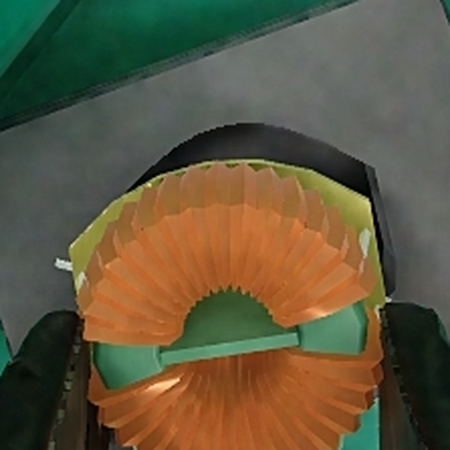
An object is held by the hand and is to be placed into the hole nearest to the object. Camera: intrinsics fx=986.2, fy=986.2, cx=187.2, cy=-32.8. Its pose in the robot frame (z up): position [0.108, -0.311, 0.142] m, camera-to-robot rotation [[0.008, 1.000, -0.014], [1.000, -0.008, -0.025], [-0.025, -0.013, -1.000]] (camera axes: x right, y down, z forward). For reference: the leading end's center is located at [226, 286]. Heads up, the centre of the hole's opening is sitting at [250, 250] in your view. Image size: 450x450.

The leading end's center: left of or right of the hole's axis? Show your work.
Leading end at [226, 286], hole at [250, 250]
Gap along the axis ≈ 13.2 mm
Pushed straight in, it lands at [224, 252]
Its miss has a component of 25.7 px left
Scale that way ≈ 8.17 px/mm
Offset = 25.7 / 8.17 = 3.1 mm
Answer: left
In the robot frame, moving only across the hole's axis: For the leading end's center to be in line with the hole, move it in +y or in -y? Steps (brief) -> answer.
Move right ≈ 3.2 mm, along [-0.09, 1.00, 0.00]
Move away from the camera ≈ 0.0 mm, along [1.00, 0.09, 0.00]
y: 3.2 × 1.0 + 0.0 × 0.09 = 3.2 mm
Answer: +y
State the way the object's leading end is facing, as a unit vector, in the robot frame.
[-0.09, 0.02, -1.00]
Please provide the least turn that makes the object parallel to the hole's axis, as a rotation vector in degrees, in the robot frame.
[-1, -5, 0]
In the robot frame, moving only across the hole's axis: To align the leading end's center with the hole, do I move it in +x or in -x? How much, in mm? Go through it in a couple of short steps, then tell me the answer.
Move right ≈ 3.2 mm, along [-0.09, 1.00, 0.00]
Move away from the camera ≈ 0.0 mm, along [1.00, 0.09, 0.00]
x: 3.2 × -0.09 + 0.0 × 1.0 = -0.3 mm
Answer: -x, 0.3 mm
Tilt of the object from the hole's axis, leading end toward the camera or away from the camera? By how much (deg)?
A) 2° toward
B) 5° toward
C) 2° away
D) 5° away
B
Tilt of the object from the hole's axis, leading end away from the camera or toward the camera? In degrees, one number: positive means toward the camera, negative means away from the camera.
+5
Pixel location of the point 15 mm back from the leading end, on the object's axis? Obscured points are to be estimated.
[225, 349]
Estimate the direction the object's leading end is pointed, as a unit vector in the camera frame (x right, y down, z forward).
[0.05, -0.08, 1.00]
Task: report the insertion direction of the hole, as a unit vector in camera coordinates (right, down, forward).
[0.02, 0.01, 1.00]
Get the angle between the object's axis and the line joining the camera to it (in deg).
22°
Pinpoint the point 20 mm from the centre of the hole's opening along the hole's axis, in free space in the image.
[258, 304]
